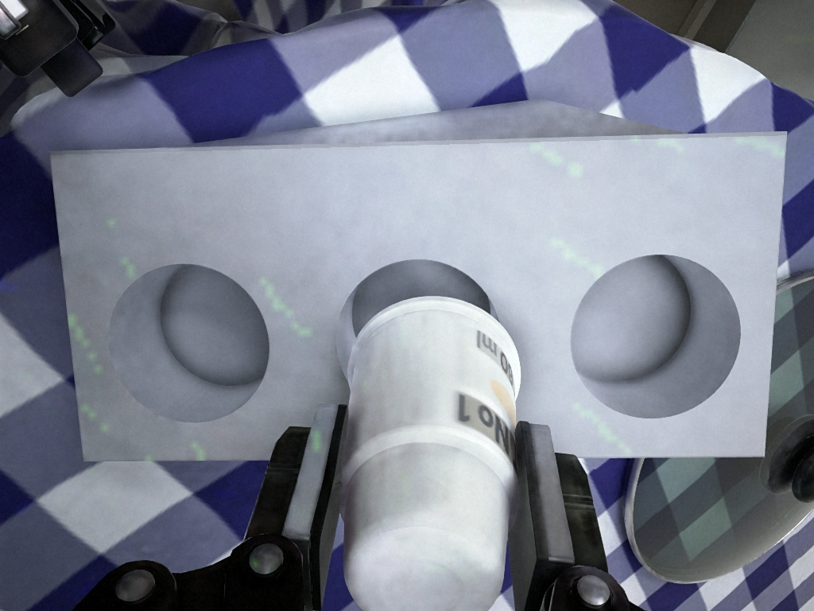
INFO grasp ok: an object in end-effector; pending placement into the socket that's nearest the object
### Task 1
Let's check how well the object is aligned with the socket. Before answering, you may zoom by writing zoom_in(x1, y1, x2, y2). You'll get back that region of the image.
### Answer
zoom_in(230, 111, 730, 611)
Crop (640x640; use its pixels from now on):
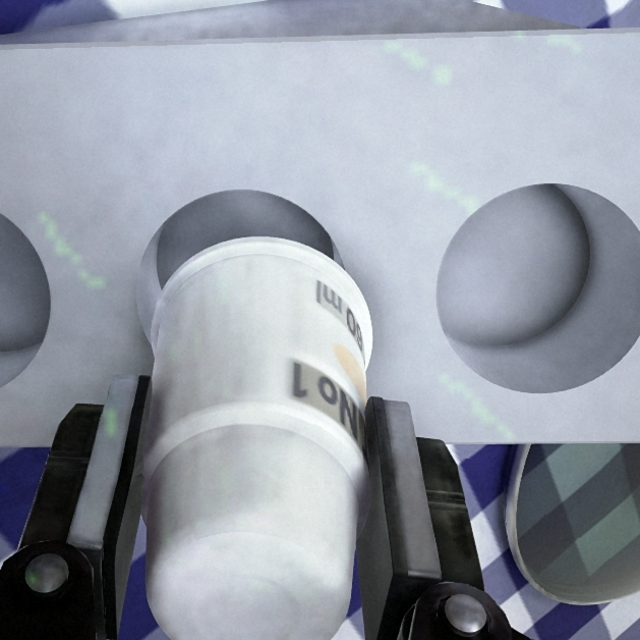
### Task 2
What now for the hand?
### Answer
Swing the object's tail end 16° toward the top of the picture, pivoting on its leading end. Move the object 4 mm to the left and 6 mm toward the top of the picture. Then guide it straight in.
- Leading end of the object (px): [261, 333]
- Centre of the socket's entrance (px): [241, 294]
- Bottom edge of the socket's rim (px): [241, 396]
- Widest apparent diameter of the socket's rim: 212 px
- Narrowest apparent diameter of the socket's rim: 205 px
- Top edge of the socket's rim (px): [241, 189]
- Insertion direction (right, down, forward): [0.04, -0.17, 0.98]
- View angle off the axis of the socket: 13°
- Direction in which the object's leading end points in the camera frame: [0.06, -0.44, 0.89]
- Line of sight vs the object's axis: 32°
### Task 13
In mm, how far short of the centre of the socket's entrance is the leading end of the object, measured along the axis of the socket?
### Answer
Hard to tell when looking along the axis: about 2 to 22 mm. A side view would settle it.
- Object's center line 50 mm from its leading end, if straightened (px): [260, 421]
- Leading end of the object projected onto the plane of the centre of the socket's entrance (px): [261, 321]
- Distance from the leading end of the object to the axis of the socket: 7 mm
